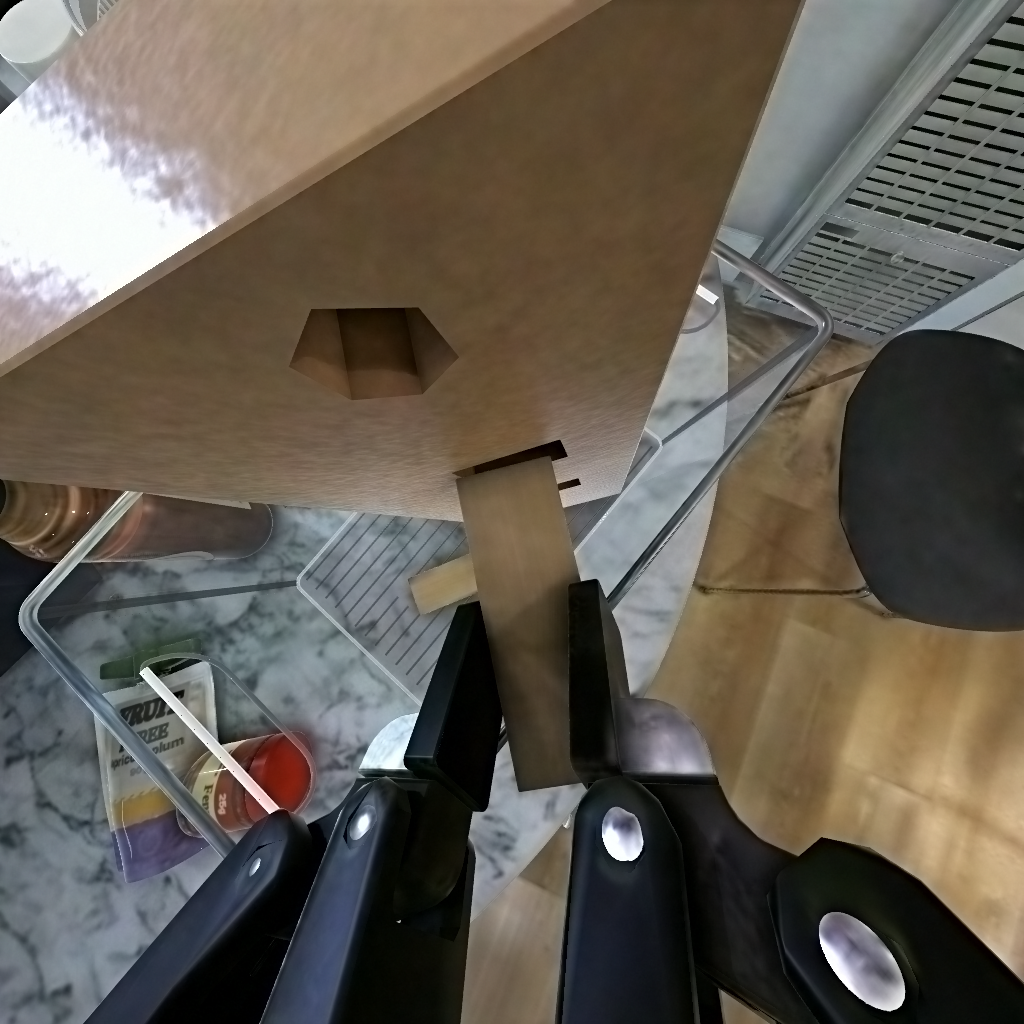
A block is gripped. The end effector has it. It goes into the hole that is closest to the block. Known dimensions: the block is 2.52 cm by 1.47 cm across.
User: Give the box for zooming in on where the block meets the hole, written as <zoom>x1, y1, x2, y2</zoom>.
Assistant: <zoom>340, 400, 800, 860</zoom>
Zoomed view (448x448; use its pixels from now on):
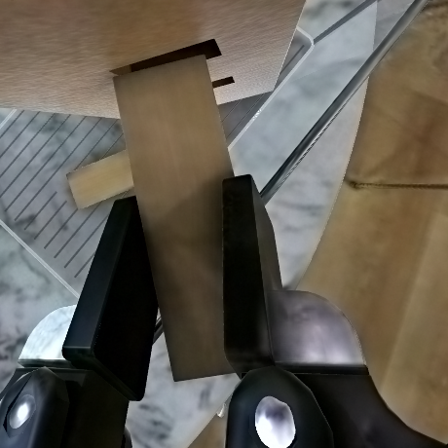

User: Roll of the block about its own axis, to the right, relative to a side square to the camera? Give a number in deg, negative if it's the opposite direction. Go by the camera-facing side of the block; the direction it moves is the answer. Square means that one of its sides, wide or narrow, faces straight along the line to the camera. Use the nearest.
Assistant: -5

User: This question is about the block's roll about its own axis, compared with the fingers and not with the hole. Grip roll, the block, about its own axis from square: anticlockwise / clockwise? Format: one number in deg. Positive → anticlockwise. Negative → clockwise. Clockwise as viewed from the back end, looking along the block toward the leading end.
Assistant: -14

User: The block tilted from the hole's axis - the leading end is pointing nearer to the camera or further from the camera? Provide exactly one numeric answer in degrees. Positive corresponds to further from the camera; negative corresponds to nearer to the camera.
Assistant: 0

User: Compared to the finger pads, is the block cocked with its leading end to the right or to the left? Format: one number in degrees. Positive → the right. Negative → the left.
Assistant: +1

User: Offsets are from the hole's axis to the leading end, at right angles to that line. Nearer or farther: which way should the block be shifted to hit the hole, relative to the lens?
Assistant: Nearer

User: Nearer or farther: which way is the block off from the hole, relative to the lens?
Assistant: Farther

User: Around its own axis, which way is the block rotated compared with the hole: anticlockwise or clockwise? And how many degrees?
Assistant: Clockwise, 8°

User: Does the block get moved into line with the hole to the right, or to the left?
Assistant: right

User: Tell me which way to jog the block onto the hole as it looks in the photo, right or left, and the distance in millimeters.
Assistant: Right, 2.4 millimeters

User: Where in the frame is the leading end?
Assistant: (161, 71)

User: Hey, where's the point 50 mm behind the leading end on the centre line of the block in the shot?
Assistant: (202, 252)

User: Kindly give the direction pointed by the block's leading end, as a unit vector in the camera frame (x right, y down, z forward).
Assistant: [-0.22, -0.97, 0.13]

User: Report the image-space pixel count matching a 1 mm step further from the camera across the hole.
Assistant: 1.0

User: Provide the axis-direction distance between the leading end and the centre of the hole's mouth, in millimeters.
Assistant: 0.9 mm

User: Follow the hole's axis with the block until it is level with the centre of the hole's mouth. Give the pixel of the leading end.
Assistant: (160, 68)

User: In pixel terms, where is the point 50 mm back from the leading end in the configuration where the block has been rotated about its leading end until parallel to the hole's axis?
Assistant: (202, 251)
